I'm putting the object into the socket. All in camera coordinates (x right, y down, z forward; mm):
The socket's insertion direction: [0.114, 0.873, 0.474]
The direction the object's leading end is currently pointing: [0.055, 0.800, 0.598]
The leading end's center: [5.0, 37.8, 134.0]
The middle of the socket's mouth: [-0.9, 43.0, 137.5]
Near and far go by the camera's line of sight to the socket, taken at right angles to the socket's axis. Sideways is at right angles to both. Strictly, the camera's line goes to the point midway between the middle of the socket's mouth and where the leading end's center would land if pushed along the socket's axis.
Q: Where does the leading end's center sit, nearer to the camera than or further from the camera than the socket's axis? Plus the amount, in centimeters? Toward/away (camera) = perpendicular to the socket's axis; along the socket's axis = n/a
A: Nearer, 0.12 cm

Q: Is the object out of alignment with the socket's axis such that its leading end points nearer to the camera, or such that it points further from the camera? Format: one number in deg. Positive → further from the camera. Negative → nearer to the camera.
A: 8.6

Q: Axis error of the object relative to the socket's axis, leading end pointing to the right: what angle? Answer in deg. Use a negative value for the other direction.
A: -2.6

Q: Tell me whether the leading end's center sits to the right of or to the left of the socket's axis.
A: Right
